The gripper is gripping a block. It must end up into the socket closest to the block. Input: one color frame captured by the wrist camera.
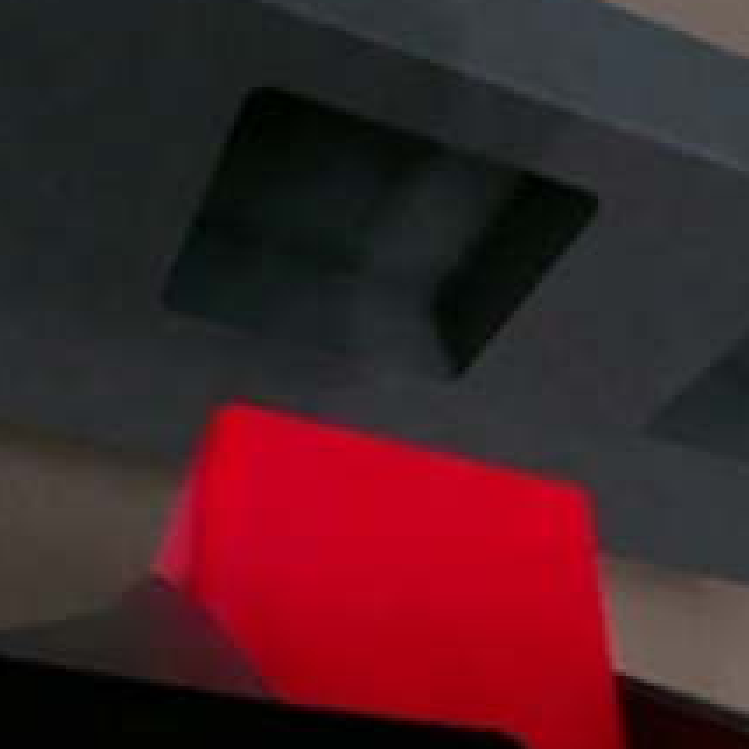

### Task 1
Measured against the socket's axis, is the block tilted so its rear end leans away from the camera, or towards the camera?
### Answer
towards
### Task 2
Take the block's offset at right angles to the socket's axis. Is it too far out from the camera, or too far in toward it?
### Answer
Too far out from the camera, 1.8 mm.
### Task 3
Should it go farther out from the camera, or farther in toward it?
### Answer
Farther in toward the camera, 1.8 mm.
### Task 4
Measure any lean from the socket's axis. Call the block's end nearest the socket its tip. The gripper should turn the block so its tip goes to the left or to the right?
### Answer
So the tip goes to the right.
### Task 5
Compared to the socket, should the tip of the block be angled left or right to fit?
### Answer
Right.
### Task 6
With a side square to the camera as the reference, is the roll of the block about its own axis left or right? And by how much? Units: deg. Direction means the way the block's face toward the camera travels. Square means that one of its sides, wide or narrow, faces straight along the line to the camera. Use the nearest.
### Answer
19° right
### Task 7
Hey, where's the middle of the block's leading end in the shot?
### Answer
(348, 564)
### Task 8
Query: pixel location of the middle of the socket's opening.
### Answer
(369, 256)
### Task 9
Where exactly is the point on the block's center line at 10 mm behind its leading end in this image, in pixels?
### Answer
(347, 666)
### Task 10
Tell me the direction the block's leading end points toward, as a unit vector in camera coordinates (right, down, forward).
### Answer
[-0.04, -0.72, 0.69]
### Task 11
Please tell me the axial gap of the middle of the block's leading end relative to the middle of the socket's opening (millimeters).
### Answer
31.3
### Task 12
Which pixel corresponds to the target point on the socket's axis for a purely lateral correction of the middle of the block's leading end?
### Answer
(353, 555)
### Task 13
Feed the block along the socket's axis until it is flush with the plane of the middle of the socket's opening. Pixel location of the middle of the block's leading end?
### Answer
(364, 268)
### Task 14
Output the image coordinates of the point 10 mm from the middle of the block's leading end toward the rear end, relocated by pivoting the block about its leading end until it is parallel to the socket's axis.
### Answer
(342, 679)
